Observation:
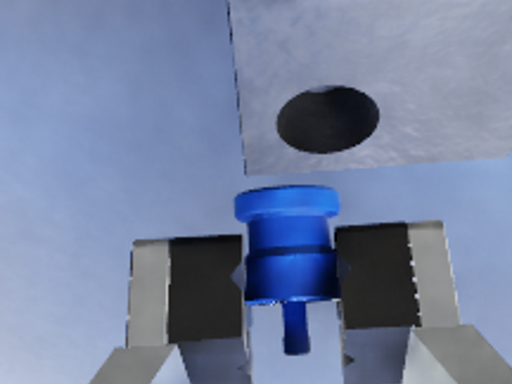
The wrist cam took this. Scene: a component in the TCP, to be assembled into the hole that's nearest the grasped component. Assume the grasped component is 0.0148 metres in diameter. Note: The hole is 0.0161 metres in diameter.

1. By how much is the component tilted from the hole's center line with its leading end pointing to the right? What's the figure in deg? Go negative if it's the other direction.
+3
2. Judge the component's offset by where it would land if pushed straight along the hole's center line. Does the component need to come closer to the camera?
No.
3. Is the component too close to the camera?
Yes.
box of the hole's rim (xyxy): [276, 85, 379, 153]
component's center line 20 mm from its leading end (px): (295, 337)
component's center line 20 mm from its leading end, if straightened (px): (298, 320)
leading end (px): (286, 193)
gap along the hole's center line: 16.9 mm
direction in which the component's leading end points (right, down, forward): [-0.07, -0.99, 0.08]
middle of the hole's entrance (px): (327, 121)
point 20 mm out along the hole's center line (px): (341, 228)
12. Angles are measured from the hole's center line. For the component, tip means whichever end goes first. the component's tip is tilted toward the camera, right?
yes
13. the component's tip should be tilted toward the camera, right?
no
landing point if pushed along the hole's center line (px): (277, 101)
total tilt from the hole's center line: 27 degrees
